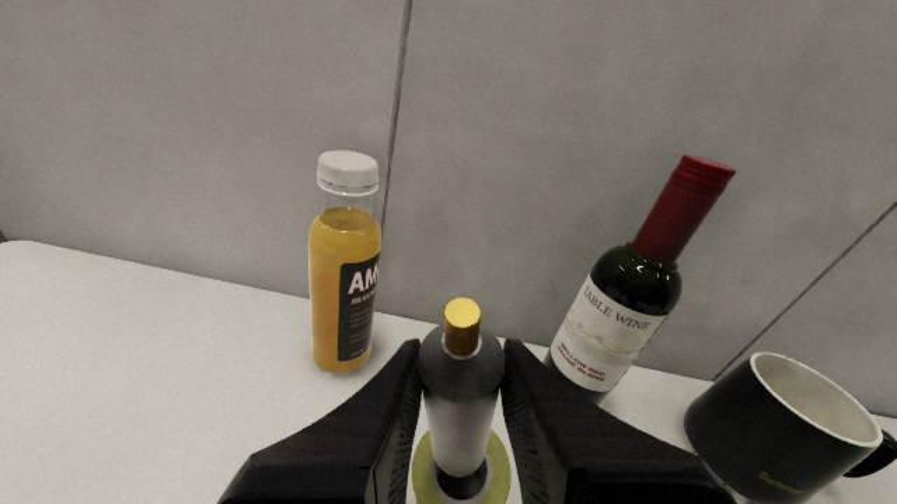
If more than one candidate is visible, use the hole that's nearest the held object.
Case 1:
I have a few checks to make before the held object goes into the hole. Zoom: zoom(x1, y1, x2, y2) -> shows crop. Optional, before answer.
zoom(390, 284, 610, 504)
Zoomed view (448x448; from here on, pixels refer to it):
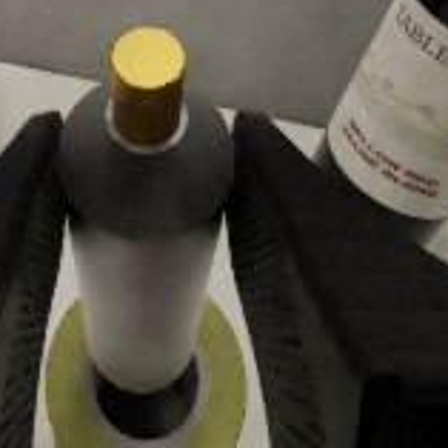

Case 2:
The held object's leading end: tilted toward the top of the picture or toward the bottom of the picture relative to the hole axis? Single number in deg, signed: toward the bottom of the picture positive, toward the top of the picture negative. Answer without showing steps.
0

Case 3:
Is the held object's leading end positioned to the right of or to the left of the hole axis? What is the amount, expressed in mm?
1 mm left

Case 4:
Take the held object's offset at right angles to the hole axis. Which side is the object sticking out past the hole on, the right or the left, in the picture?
left

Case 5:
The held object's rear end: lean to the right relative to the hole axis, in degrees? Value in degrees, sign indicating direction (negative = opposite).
-1

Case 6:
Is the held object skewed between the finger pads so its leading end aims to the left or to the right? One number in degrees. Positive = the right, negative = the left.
0

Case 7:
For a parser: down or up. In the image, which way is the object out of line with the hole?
up

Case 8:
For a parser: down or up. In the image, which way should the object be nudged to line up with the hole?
down

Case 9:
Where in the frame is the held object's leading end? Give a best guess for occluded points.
(140, 330)

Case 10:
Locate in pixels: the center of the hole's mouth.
(145, 374)

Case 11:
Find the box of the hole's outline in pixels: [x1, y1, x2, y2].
[92, 315, 198, 440]

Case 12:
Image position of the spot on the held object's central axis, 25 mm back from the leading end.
(141, 299)

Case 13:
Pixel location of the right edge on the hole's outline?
(198, 374)

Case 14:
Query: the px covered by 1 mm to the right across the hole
3.7

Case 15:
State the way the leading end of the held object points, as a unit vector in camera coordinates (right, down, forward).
[0.01, 0.71, 0.70]

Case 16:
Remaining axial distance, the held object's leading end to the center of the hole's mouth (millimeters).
Hard to tell from nearly end-on: roughly 10 to 33 mm. A side view would help.

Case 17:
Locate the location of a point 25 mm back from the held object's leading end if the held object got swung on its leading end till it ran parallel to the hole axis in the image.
(142, 300)

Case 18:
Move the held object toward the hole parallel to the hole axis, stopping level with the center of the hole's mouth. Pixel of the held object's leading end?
(139, 345)
